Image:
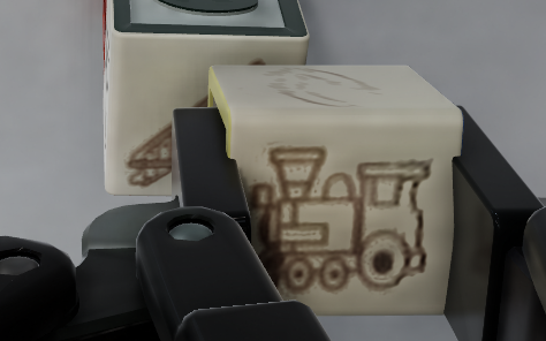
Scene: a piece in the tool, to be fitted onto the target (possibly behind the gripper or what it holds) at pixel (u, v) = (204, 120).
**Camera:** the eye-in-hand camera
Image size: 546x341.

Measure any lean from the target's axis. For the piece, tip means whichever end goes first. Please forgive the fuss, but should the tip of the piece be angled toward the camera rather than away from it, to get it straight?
Yes
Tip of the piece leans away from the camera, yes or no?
Yes
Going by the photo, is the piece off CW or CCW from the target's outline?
It's off 2° CCW.
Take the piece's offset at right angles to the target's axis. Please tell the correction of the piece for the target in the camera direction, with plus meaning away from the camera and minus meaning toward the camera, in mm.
-4.9 mm
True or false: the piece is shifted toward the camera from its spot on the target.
False
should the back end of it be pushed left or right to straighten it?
left
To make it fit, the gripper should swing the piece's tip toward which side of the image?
Right
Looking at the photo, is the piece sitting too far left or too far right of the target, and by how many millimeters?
Too far right, 14.0 mm
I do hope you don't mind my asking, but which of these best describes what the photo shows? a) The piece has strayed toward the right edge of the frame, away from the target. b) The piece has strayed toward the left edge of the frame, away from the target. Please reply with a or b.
a
